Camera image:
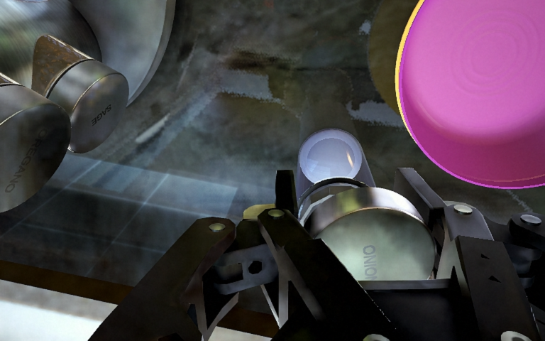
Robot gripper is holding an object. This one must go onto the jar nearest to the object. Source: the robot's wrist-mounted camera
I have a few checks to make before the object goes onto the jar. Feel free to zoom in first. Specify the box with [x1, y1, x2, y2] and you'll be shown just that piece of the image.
[200, 0, 500, 300]
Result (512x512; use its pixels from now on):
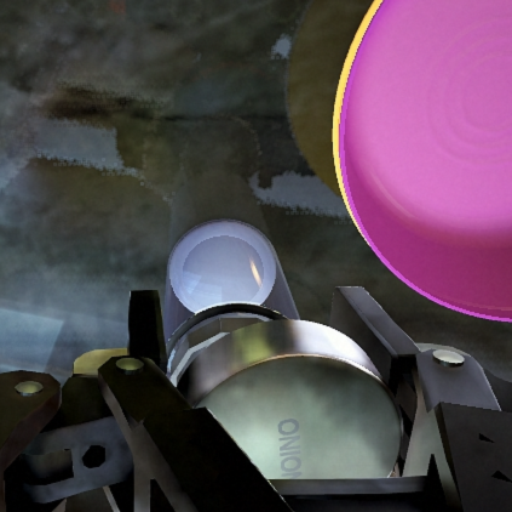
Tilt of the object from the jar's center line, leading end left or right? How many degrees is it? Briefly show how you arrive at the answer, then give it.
Leading end at [274, 411]
10 mm back along its center line: [286, 442]
If it were straight, that would be at [281, 441]
The difference has a component of 5.1 px right
At about 5.29 px/mm, that's 5.1 / 5.29 = 1.0 mm
Its tail end leans asin(1.0 / 10) = 6° that way, so its leading end points left
Answer: Left, 6 deg
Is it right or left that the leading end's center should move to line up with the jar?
Left
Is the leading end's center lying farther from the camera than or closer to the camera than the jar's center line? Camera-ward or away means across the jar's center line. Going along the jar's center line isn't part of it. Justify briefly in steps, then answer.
Leading end at [274, 411], jar at [239, 393]
Gap along the axis ≈ 35.1 mm
Pushed straight on, it lands at [257, 334]
Its miss has a component of 56.4 px closer to the camera
Scale that way ≈ 3.36 px/mm
Offset = 56.4 / 3.36 = 16.8 mm
Answer: Closer
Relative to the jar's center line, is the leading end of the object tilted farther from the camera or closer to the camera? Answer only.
Closer
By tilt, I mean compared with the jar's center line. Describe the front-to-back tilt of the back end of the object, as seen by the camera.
Leaning away from the camera
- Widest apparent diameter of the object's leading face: 213 px
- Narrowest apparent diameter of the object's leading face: 170 px
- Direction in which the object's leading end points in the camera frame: [-0.02, -0.43, 0.90]
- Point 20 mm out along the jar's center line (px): [245, 439]
